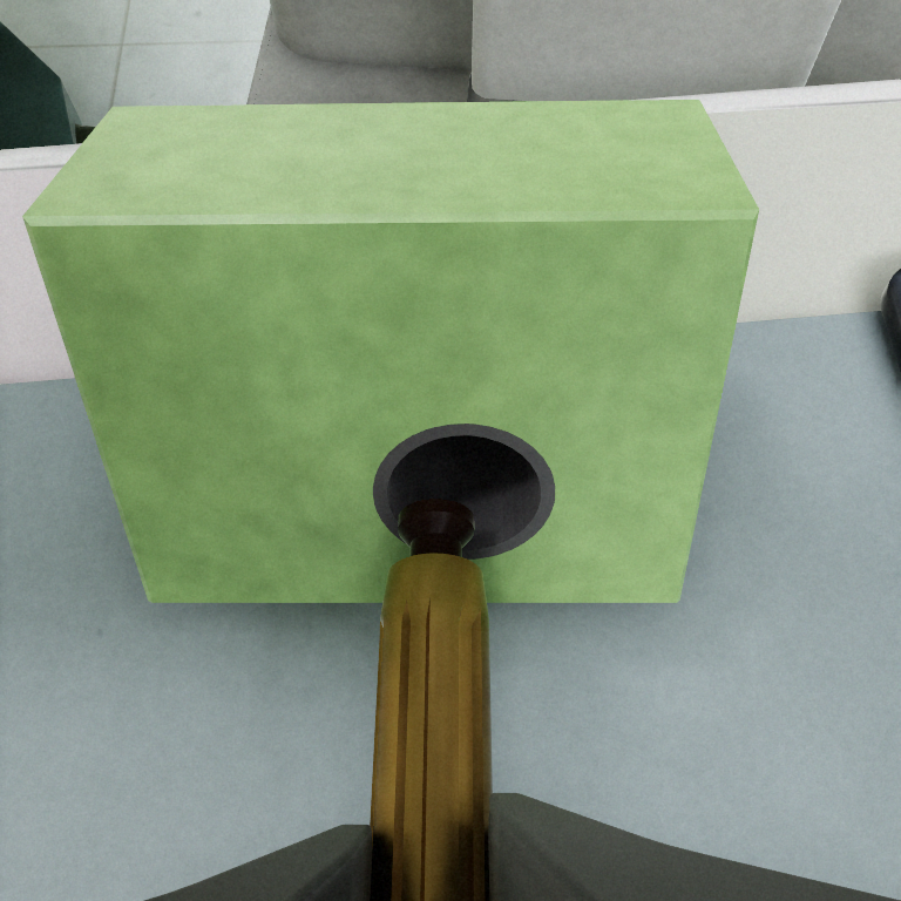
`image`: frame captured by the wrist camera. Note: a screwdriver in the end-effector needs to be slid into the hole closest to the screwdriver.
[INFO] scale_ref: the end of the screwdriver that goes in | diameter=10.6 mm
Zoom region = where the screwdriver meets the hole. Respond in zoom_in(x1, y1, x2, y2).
zoom_in(180, 310, 730, 860)
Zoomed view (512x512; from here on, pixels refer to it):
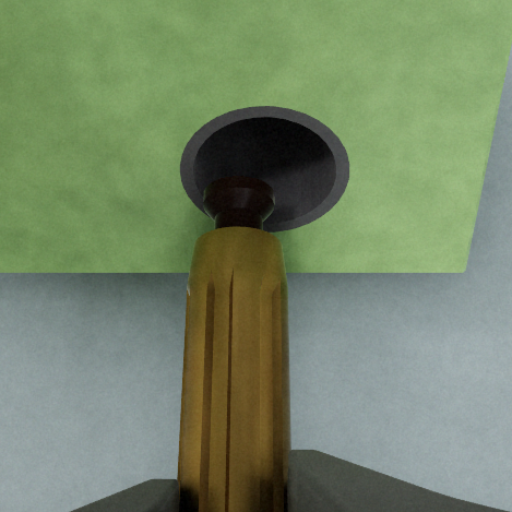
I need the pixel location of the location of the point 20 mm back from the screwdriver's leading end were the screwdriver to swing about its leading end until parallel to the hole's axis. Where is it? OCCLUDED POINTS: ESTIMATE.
(233, 337)
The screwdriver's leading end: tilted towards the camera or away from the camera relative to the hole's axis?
towards
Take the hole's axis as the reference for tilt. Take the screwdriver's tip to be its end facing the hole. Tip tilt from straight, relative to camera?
15.4° toward the camera.
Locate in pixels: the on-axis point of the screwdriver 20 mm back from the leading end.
(236, 364)
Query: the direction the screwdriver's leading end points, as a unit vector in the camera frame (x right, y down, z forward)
[0.01, -0.82, 0.58]
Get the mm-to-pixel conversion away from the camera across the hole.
6.6
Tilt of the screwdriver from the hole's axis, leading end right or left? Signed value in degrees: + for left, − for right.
0.8
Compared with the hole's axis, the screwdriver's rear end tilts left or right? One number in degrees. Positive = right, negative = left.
0.8
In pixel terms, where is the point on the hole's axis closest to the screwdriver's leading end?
(264, 181)
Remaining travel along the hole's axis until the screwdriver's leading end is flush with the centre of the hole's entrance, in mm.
1 mm
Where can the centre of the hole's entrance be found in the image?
(264, 173)
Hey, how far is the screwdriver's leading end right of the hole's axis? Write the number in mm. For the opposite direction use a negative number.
-3
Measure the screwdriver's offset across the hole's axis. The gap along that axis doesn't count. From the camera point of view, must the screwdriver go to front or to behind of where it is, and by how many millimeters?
To front, 2 mm
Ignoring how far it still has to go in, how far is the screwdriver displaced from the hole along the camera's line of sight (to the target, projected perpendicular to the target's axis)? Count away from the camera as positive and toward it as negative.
+2 mm
